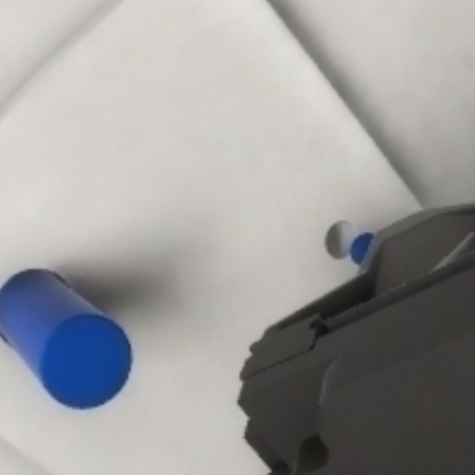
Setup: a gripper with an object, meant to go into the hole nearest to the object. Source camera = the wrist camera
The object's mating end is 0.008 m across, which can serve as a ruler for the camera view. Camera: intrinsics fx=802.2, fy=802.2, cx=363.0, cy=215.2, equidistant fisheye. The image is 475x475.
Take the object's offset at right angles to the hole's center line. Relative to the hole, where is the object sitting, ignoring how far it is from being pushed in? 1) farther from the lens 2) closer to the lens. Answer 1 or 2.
1
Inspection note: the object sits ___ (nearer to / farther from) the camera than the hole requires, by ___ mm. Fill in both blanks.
Farther from, 4 mm
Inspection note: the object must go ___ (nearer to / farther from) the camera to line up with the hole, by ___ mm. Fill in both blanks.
Nearer to, 4 mm
